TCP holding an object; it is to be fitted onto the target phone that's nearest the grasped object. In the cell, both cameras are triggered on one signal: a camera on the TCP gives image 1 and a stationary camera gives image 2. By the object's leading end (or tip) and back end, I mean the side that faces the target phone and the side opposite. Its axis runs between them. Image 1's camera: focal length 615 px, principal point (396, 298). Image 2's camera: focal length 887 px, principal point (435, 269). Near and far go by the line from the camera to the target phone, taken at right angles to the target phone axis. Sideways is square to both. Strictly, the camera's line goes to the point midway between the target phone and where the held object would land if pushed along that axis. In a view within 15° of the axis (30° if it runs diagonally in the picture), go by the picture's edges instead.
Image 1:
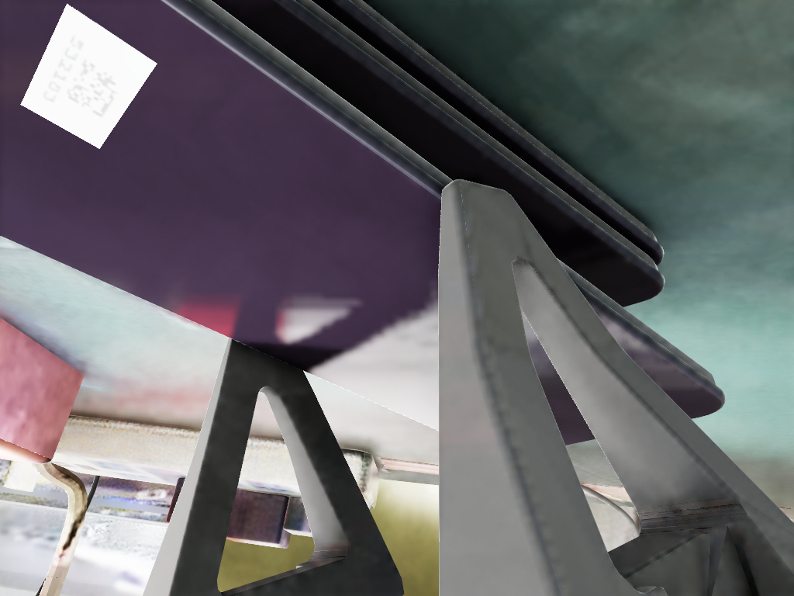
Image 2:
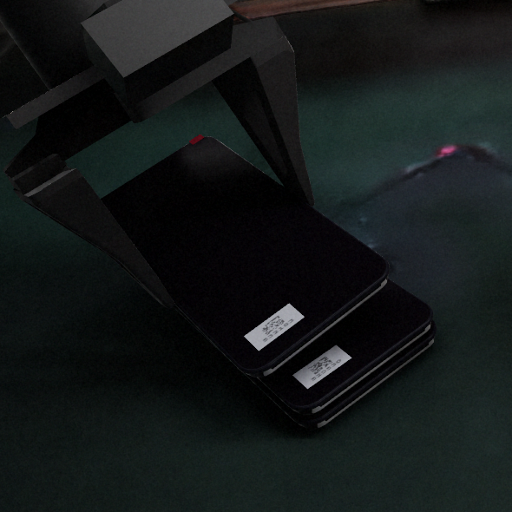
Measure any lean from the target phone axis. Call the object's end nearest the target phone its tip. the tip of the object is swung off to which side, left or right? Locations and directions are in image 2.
right

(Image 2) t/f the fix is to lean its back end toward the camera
false

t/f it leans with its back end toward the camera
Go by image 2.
true

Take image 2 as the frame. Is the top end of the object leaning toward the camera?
Yes

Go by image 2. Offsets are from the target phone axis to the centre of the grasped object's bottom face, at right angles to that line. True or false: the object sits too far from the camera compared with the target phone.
True

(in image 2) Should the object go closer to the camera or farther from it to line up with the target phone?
Closer

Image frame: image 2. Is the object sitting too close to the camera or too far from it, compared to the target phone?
Too far

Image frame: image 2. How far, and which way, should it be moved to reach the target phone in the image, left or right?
10.7 mm right

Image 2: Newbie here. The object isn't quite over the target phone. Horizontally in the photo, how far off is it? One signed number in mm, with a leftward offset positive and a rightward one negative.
+10.7 mm

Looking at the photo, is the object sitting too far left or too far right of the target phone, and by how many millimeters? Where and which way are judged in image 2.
Too far left, 10.7 mm
